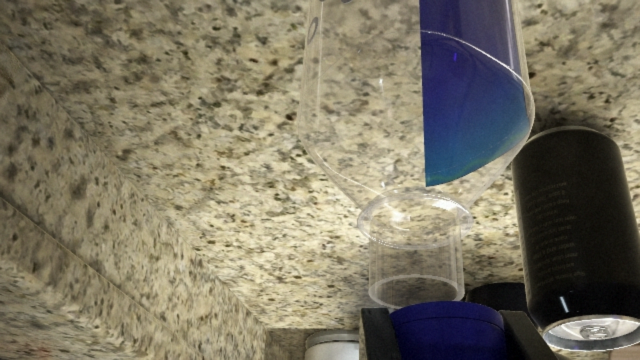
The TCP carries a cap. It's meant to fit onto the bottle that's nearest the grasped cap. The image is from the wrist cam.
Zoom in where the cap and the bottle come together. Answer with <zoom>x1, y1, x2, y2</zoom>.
<zoom>330, 90, 600, 360</zoom>
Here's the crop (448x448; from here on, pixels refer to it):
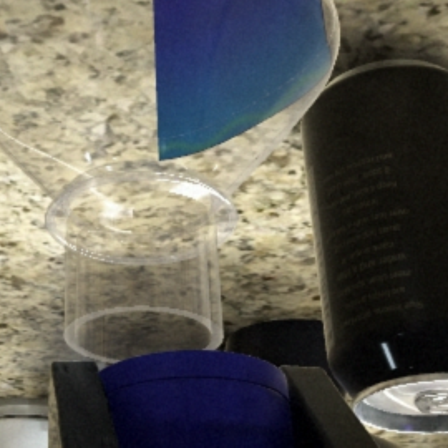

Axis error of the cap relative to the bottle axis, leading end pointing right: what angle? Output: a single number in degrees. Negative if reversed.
-2

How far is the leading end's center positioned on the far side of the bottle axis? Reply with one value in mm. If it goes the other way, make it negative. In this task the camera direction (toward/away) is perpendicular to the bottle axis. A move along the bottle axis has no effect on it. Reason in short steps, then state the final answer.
Leading end at (185, 385), bottle at (142, 337)
Gap along the axis ≈ 8.5 mm
Pushed straight on, it lands at (183, 333)
Its miss has a component of 4.3 px closer to the camera
Scale that way ≈ 2.4 px/mm
Offset = 4.3 / 2.4 = 1.8 mm
Final answer: -1.8

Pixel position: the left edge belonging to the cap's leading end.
(88, 387)

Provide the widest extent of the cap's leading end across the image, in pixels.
198

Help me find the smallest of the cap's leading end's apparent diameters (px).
67

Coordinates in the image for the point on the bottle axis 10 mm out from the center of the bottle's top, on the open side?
(144, 398)

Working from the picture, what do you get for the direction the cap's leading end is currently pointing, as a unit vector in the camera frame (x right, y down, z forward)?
[0.03, -0.85, 0.53]

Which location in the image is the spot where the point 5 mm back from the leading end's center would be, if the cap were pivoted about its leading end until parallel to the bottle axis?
(187, 417)

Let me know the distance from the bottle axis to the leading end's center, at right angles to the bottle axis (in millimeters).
6.7
